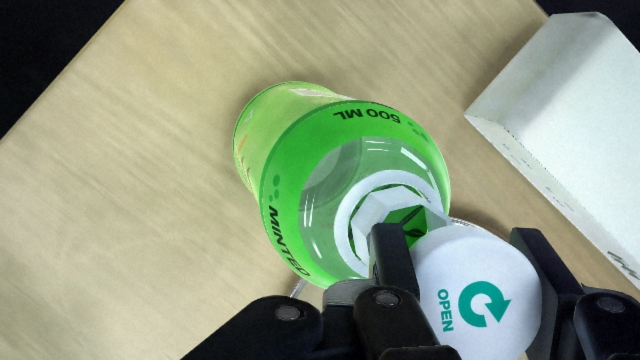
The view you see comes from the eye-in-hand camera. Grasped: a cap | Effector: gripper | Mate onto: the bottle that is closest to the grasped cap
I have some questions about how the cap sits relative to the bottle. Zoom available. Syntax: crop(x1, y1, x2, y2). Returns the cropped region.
crop(300, 90, 570, 360)
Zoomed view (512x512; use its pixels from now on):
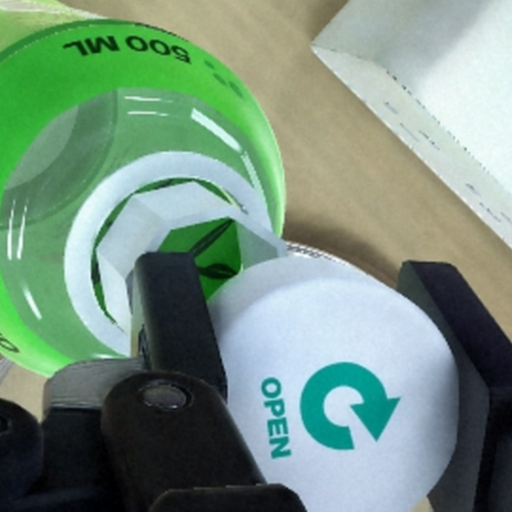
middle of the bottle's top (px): (212, 294)
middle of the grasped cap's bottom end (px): (298, 371)
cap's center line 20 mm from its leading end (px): (332, 405)
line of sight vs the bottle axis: 25°
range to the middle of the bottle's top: 17.6 cm
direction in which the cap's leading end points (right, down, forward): [0.01, -0.03, 1.00]
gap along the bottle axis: 13.6 mm
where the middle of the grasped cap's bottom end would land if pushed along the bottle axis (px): (260, 338)
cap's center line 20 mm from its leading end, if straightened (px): (366, 431)
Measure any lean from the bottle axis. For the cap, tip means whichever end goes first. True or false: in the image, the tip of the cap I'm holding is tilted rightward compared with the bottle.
True
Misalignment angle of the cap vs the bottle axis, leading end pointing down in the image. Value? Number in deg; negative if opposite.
+9
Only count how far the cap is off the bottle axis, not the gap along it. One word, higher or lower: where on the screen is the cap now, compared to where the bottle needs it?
lower
